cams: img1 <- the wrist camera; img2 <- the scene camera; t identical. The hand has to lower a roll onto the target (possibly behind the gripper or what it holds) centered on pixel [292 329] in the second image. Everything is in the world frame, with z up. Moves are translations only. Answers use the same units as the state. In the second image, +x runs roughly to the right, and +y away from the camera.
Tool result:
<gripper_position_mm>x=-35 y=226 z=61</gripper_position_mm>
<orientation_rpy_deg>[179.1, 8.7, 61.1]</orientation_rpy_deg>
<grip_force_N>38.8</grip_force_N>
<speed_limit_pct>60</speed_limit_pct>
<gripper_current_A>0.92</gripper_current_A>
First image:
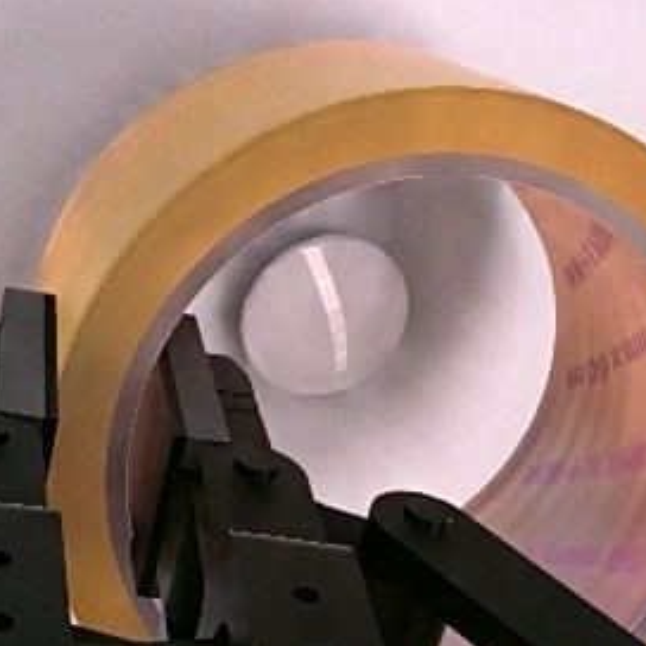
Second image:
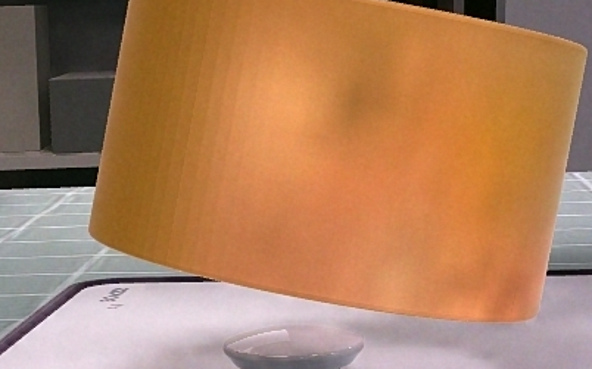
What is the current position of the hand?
x=-35 y=226 z=61
